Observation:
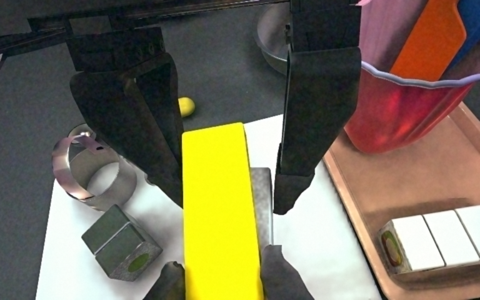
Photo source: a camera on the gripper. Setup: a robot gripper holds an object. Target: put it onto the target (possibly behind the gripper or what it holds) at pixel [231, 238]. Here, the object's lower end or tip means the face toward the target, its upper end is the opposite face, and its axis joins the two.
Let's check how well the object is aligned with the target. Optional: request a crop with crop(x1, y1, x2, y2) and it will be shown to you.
crop(80, 80, 300, 300)
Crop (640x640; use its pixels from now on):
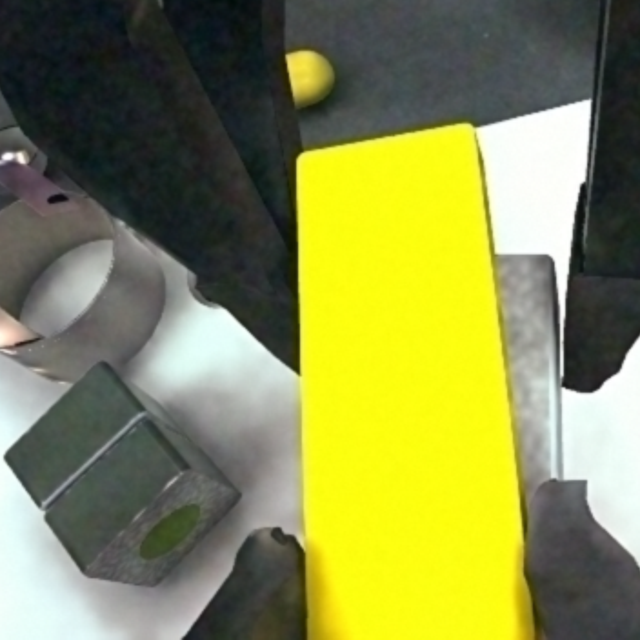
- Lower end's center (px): [421, 425]
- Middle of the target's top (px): [440, 460]
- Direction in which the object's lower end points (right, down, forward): [0.14, 0.41, 0.90]
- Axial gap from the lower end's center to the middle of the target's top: 21 mm
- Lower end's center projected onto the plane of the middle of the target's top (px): [446, 460]
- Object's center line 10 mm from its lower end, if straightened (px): [405, 403]

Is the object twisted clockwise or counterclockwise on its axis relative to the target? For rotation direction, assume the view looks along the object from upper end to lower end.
Counterclockwise

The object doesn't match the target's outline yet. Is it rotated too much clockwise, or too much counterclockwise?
It's rotated too much counterclockwise.

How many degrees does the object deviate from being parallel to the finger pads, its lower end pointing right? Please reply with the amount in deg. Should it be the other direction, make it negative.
0

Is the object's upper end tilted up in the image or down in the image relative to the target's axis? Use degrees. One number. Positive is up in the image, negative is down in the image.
-6

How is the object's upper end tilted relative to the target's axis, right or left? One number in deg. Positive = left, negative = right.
1
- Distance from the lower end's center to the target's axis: 1 mm
